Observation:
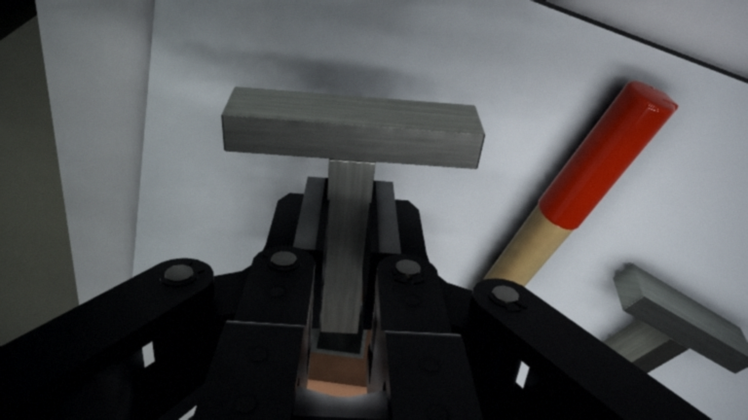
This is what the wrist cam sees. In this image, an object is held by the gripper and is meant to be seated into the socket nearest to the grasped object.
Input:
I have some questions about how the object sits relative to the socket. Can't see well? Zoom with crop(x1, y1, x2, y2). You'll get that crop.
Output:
crop(190, 150, 460, 420)
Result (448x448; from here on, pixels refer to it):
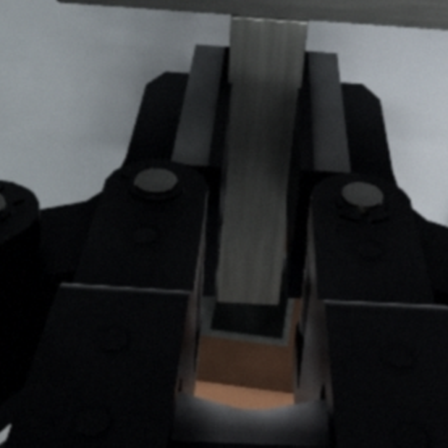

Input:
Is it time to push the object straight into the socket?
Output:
No. Tilt the object's tail end 3 degrees toward the camera, pivoting on its leading end. Twist it 6 degrees clockwise, as seen from its tail end. Then guide it straight in.

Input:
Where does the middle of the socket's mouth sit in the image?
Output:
(249, 292)

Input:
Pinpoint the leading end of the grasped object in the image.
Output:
(249, 273)

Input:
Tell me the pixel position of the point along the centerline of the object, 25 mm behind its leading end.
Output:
(257, 170)

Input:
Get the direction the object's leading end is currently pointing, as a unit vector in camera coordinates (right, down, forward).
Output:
[-0.09, 0.80, 0.59]

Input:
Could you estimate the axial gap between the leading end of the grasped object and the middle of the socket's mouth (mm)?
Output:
6 mm

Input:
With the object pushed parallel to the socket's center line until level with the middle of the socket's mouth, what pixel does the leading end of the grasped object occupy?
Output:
(248, 293)
